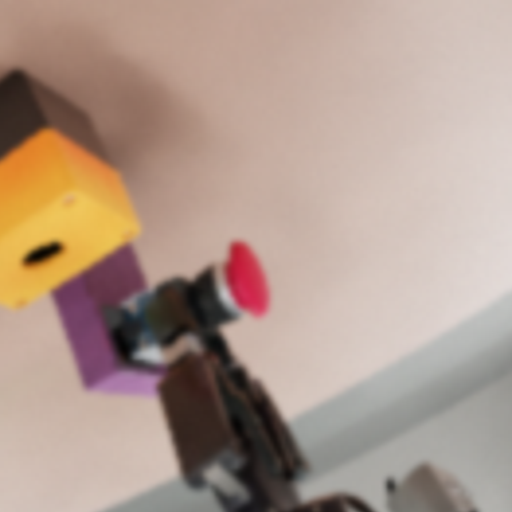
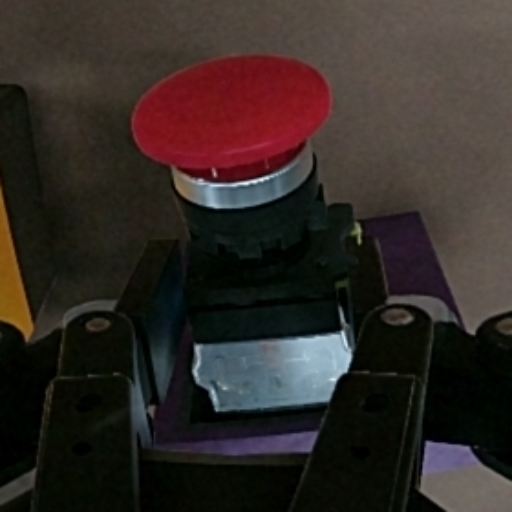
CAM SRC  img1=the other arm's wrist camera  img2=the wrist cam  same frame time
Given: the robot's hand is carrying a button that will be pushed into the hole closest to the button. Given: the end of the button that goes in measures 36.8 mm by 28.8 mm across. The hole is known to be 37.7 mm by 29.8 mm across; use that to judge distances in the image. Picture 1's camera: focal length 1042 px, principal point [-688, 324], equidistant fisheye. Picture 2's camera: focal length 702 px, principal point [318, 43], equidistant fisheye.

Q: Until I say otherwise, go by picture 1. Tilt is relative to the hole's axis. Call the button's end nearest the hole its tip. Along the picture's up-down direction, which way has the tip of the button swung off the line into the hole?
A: Upward

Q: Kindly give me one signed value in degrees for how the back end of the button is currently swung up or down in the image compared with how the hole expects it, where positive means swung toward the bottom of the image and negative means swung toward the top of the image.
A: +6°

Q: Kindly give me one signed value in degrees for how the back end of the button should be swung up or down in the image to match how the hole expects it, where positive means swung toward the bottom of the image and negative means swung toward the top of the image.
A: -6°

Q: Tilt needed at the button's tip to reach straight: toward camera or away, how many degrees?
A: Toward, 2°

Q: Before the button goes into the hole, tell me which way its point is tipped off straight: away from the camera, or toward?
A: Away

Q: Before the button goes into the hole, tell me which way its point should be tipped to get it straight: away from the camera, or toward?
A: Toward

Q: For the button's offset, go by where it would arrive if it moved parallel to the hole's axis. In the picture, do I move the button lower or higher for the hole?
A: Move it higher in the picture.

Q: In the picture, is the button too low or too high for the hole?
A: It's too low in the picture.

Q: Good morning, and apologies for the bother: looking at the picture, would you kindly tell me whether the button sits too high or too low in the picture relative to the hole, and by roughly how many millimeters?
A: Too low, by 1.5 mm

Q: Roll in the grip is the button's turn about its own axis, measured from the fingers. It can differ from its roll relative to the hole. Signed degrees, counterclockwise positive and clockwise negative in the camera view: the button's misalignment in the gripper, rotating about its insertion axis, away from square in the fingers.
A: 2°

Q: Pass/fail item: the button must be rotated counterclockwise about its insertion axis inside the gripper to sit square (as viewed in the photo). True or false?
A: False

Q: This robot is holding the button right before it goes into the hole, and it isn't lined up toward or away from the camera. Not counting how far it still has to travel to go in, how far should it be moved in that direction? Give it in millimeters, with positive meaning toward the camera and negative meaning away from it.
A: +4.2 mm

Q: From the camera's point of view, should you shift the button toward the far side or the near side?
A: The near side
